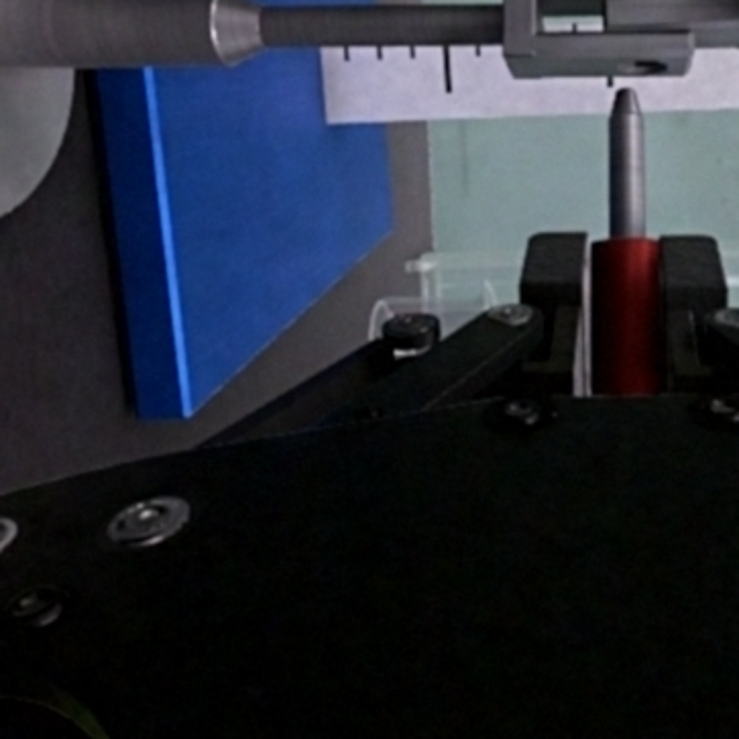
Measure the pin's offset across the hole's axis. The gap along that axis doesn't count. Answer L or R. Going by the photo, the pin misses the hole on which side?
L
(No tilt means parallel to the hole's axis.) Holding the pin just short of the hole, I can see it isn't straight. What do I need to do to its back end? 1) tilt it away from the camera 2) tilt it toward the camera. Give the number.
1
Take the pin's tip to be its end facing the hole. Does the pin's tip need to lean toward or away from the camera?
It needs to lean toward the camera.
